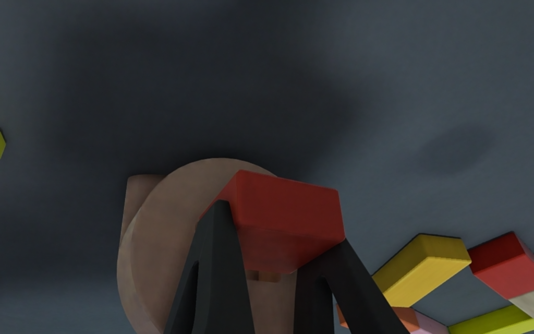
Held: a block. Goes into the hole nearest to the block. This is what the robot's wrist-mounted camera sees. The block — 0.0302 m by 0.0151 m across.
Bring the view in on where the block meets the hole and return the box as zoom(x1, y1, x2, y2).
zoom(90, 84, 340, 334)
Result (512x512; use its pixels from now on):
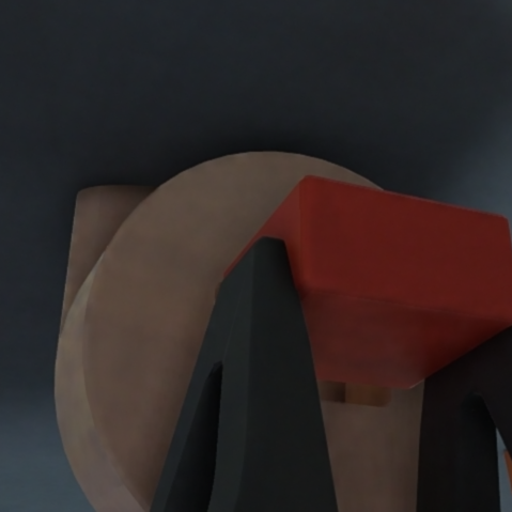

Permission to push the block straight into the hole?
No. Tilt the block's back end 5° toward the bottom of the picture, pivoting on its leading end. Shift the block 5.7 mm to the right and 3.4 mm toward the top of the picture. Then push it straight in.
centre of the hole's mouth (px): [305, 345]
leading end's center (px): [317, 332]
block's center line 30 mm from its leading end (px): [417, 246]
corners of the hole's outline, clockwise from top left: [216, 280], [390, 309], [391, 408], [206, 386]
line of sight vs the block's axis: 32°
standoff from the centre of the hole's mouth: 17.8 mm
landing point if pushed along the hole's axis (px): [272, 361]
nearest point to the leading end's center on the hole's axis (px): [352, 315]
